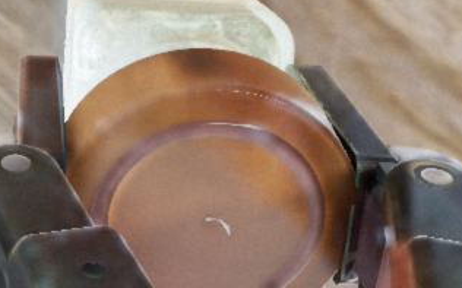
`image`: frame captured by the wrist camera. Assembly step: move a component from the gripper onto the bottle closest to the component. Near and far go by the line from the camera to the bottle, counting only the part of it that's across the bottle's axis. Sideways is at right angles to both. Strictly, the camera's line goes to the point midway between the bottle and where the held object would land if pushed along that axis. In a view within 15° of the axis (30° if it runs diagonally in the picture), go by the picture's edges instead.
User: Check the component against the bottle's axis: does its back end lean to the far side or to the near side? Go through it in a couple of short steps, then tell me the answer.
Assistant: If it were straight, the component would be seen about 20° from end-on
It's seen about 35° from end-on
Its back end leans 35 - 20 = 15° to the far side, so its leading end points to the near side
=> far side
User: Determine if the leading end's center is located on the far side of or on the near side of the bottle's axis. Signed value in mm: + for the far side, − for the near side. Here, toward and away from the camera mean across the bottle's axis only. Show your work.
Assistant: Leading end at (193, 174), bottle at (188, 153)
Gap along the axis ≈ 8.6 mm
Pushed straight on, it lands at (187, 157)
Its miss has a component of 3.2 px to the far side
Scale that way ≈ 5.78 px/mm
Offset = 3.2 / 5.78 = 0.6 mm
=> 0.6
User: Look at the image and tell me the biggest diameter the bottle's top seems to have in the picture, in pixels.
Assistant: 232
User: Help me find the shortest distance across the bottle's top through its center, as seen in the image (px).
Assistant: 220
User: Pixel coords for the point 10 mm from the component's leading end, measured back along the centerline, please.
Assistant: (204, 212)
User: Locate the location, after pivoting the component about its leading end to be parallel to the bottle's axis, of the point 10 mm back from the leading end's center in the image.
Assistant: (201, 197)
